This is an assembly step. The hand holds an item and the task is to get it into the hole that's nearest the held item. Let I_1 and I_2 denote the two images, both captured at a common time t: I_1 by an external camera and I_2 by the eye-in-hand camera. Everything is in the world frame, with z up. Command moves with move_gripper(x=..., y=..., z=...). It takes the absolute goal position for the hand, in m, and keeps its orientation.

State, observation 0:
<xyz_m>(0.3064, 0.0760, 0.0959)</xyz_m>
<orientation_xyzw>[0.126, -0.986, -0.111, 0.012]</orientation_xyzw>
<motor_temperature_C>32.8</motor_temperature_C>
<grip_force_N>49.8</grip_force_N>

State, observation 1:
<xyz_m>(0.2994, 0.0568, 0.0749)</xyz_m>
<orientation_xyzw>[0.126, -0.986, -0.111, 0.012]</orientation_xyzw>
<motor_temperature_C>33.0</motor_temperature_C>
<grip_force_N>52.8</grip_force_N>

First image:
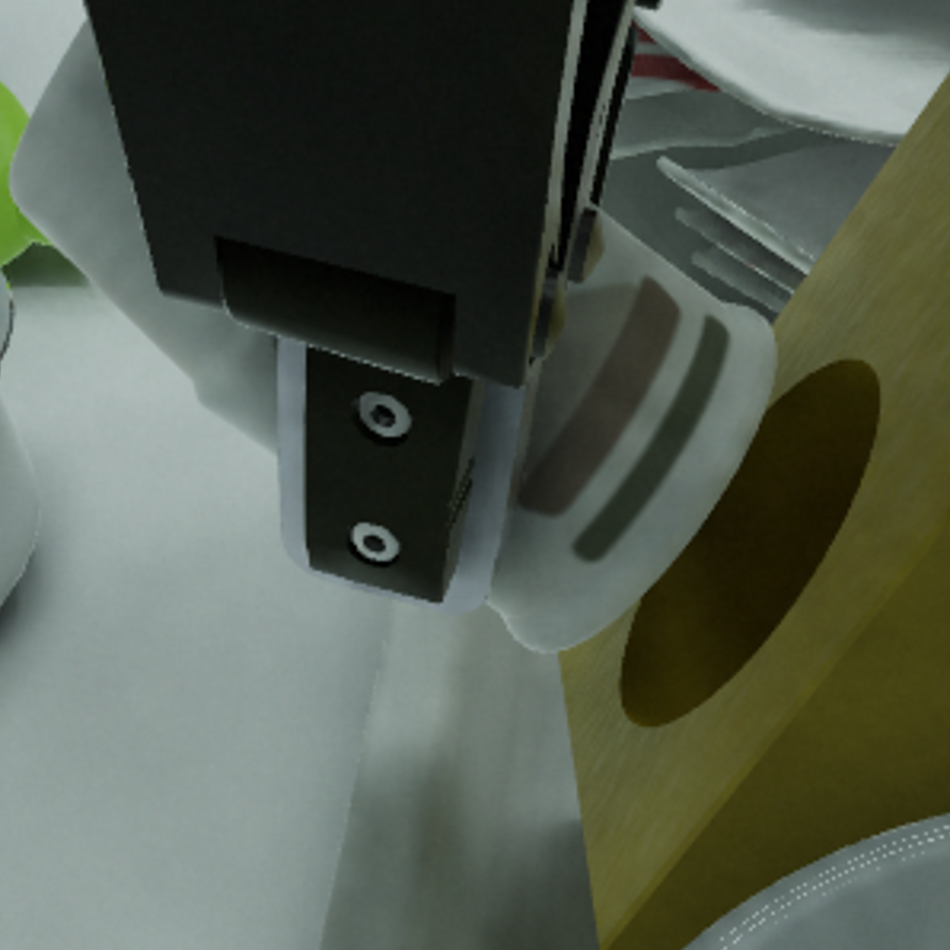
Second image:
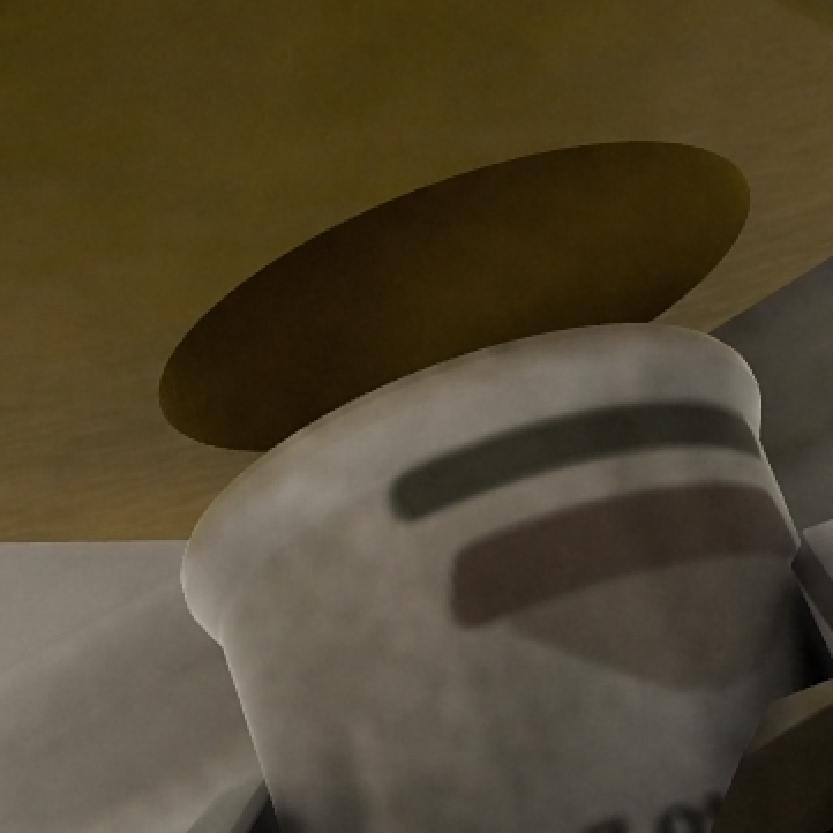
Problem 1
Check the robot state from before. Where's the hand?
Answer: (0.2994, 0.0568, 0.0749)
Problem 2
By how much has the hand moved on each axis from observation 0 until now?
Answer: (-0.0070, -0.0192, -0.0210)
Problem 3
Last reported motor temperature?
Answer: 33.0 C
